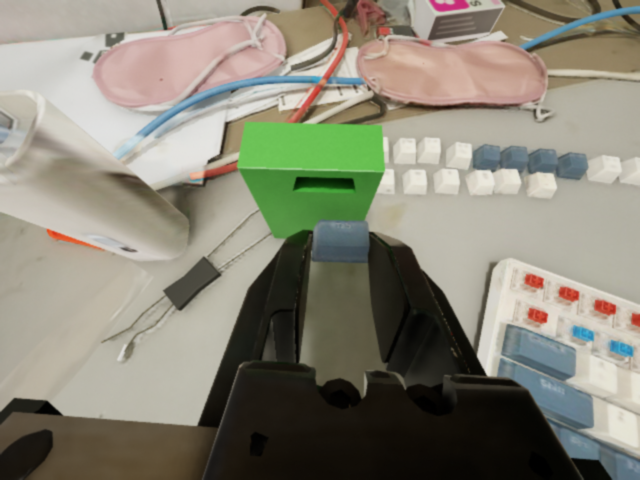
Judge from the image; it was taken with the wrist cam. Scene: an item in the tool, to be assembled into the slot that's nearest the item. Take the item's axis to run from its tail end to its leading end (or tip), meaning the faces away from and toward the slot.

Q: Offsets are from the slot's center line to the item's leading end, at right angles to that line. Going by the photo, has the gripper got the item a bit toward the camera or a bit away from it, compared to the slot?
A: A bit away from the camera, 9.5 mm.
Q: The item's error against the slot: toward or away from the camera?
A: Away
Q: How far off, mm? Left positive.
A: -8.5 mm
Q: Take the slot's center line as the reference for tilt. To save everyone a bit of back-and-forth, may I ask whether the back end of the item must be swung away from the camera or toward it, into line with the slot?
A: Away
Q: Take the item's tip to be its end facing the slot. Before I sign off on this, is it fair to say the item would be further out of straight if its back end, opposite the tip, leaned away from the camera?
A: No
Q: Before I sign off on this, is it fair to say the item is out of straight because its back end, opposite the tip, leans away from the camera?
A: No
